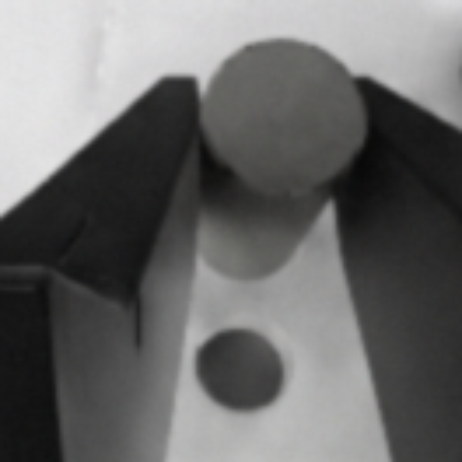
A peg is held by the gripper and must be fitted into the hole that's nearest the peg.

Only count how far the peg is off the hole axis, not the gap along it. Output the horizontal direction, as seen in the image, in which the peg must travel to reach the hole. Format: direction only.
right
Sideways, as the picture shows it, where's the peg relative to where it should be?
Too far left
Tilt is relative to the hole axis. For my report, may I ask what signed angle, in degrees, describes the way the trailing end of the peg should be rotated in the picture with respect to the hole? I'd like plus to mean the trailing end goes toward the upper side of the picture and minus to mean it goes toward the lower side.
+5°
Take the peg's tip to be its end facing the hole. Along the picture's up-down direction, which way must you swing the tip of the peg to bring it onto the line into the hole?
Downward
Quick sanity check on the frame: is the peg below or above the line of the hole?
Above
